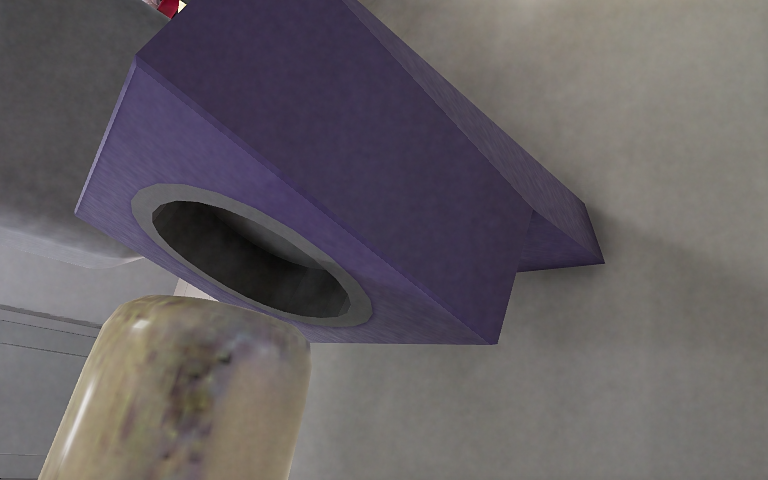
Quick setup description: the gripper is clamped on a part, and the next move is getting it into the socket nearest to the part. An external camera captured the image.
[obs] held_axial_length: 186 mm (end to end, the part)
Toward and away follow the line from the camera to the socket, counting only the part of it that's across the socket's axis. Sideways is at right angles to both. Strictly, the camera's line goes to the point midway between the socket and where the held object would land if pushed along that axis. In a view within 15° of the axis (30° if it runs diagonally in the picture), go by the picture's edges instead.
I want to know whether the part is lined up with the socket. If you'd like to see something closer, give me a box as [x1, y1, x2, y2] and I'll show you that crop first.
[50, 60, 470, 480]
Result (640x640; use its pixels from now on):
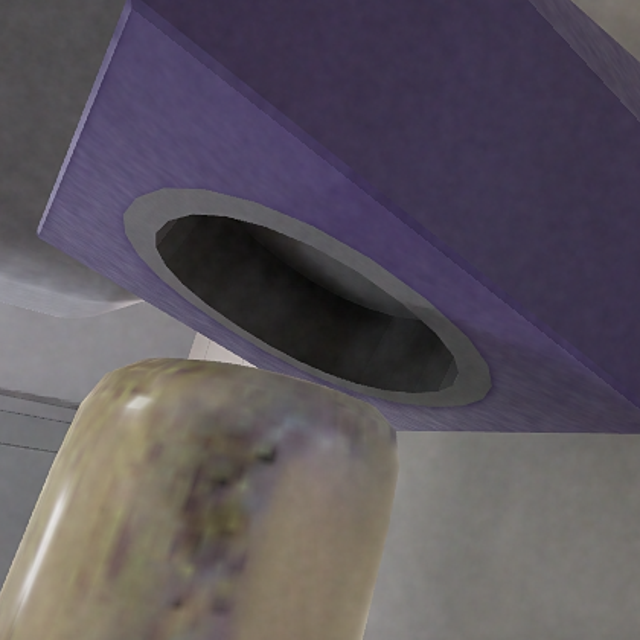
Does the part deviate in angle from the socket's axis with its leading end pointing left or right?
left
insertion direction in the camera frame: [0.36, -0.80, 0.47]
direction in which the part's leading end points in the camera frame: [0.18, -0.93, 0.33]
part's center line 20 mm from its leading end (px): [220, 525]
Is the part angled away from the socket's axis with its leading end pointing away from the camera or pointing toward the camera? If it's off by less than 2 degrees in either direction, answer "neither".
toward
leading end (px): [264, 380]
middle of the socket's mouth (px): [305, 316]
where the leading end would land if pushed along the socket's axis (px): [301, 320]
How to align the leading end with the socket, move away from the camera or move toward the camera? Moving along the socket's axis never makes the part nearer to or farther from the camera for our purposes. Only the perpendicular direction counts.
toward
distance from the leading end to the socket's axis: 2.6 mm
